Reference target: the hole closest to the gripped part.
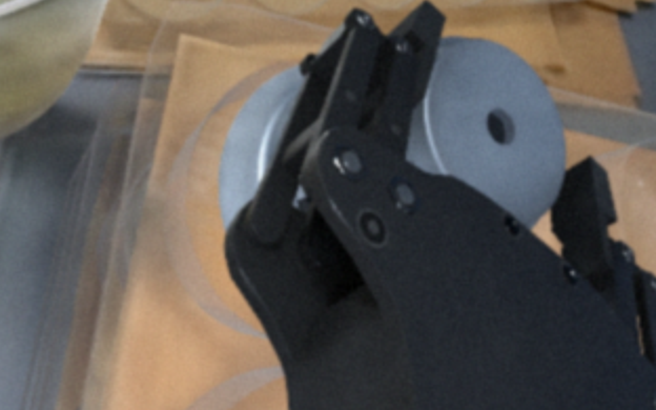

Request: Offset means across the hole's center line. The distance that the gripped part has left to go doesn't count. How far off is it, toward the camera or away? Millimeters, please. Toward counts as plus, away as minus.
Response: -4 mm

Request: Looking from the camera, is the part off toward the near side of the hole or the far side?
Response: Far side
